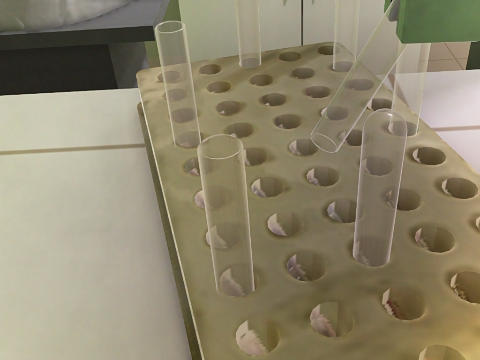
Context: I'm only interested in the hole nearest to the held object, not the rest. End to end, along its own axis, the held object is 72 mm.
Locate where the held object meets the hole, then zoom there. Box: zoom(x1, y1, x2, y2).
zoom(260, 40, 440, 220)
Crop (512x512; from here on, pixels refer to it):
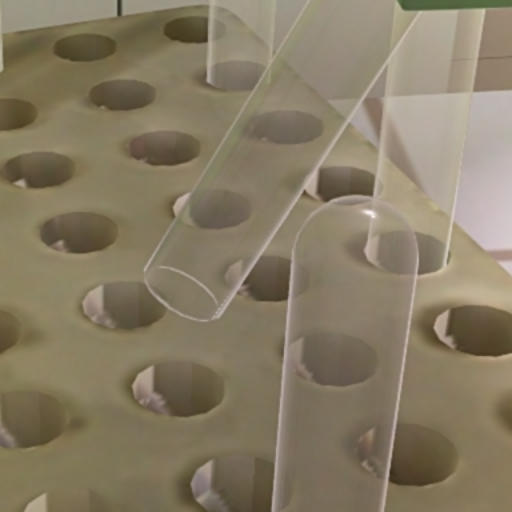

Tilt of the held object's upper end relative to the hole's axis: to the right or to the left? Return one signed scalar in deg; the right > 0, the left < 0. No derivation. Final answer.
27.2
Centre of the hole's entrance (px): (179, 388)
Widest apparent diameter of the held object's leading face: 89 px
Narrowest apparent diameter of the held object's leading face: 40 px
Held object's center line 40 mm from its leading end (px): (355, 20)
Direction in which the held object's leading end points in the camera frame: [-0.40, 0.73, 0.56]
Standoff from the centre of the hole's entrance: 15 mm
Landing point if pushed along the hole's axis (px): (178, 386)
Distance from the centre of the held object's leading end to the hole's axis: 1 mm
